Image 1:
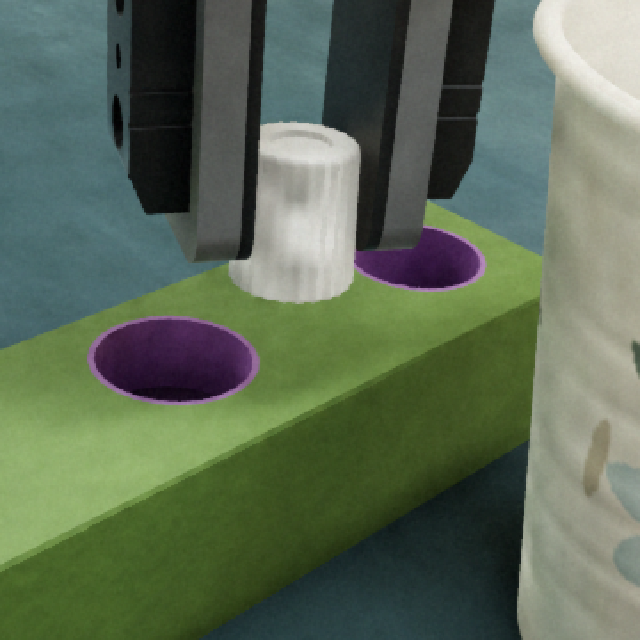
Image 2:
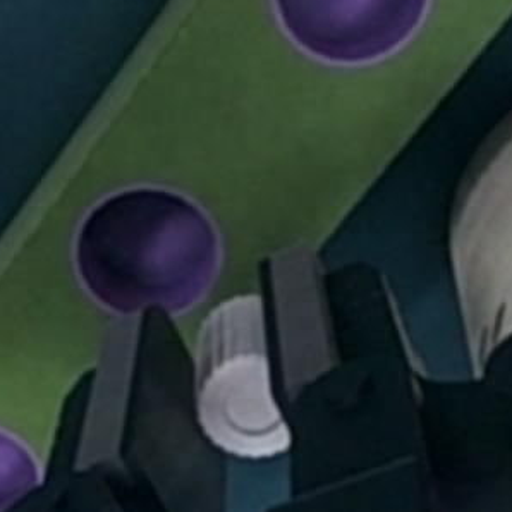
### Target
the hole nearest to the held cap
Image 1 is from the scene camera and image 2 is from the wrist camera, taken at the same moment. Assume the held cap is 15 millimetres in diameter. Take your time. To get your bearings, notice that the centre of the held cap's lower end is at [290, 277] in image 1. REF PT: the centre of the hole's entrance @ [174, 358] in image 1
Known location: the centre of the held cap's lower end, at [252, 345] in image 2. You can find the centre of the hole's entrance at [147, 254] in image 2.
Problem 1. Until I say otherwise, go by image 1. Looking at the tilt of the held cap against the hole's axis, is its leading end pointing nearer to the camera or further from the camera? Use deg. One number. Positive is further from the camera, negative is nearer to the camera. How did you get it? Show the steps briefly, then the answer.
Leading end at [290, 277]
10 mm back along its center line: [296, 202]
If it were straight, that would be at [297, 204]
The difference has a component of 2.6 px further from the camera
At about 3.68 px/mm, that's 2.6 / 3.68 = 0.7 mm
Its tail end leans asin(0.7 / 10) = 4° that way, so its leading end points nearer to the camera
=> -4
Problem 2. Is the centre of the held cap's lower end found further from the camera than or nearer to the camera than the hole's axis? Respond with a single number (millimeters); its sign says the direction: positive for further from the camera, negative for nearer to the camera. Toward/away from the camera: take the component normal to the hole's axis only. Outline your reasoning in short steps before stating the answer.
Image 1: leading end at [290, 277], hole at [174, 358]
Image 2: leading end at [252, 345], hole at [147, 254]
Let g be the gap along the axis, d the offset away from image 1's camera, and s the offset to the right in image 1
s ≈ 13.5 mm
In image 1 it looks 10.6 mm out along the axis: 0.85 g + 0.53 d - 0.02 s = 10.6
In image 2 it looks 11.0 mm out along the axis: 0.42 g - 0.88 d - 0.22 s = 11.0
Solving: g = 17.5 mm, d = -7.5 mm
=> -7.5
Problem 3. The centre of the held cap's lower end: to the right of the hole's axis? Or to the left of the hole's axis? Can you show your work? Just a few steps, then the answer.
Leading end at [290, 277], hole at [174, 358]
Gap along the axis ≈ 17.5 mm
Pushed straight in, it lands at [278, 397]
Its miss has a component of 107.0 px to the right
Scale that way ≈ 7.91 px/mm
Offset = 107.0 / 7.91 = 13.5 mm
=> Right
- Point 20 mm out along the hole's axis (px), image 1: [183, 221]
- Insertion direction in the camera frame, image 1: [-0.16, 0.88, 0.45]
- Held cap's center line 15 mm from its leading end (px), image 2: [254, 397]
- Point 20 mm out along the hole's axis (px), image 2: [142, 318]
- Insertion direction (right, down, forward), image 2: [-0.04, -0.41, 0.91]
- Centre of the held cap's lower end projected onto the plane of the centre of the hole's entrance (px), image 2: [247, 288]
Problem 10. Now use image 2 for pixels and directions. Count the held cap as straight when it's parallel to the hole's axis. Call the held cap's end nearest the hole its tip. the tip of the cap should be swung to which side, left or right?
left
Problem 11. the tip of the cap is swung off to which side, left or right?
right
